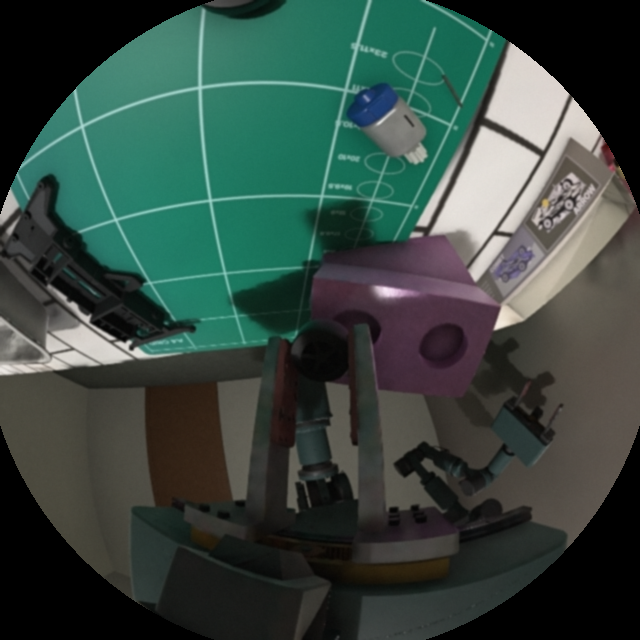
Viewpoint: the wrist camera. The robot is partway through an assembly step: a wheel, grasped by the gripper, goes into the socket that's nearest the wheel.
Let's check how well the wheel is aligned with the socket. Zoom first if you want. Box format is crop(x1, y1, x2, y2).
crop(250, 240, 450, 440)
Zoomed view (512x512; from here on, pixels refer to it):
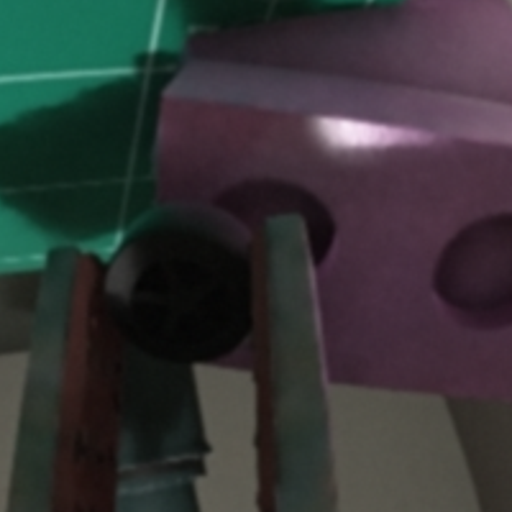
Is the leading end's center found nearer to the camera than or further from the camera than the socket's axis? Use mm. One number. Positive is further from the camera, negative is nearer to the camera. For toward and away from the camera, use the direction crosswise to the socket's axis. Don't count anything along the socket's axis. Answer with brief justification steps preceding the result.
Leading end at [191, 267], socket at [266, 243]
Gap along the axis ≈ 14.6 mm
Pushed straight in, it lands at [205, 226]
Its miss has a component of 2.8 px nearer to the camera
Scale that way ≈ 4.72 px/mm
Offset = 2.8 / 4.72 = 0.6 mm
Answer: -0.6
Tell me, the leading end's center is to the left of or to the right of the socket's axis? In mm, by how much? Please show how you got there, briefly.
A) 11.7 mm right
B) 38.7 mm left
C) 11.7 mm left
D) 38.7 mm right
Leading end at [191, 267], socket at [266, 243]
Gap along the axis ≈ 14.6 mm
Pushed straight in, it lands at [205, 226]
Its miss has a component of 63.0 px to the left
Scale that way ≈ 5.39 px/mm
Offset = 63.0 / 5.39 = 11.7 mm
Answer: C
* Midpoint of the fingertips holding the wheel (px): [183, 265]
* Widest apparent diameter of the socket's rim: 142 px
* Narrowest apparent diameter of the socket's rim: 124 px
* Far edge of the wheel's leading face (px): [179, 327]
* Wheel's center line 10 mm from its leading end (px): [181, 298]
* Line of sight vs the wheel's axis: 29 degrees
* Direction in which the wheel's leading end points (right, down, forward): [0.18, -0.37, 0.91]
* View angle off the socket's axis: 29 degrees
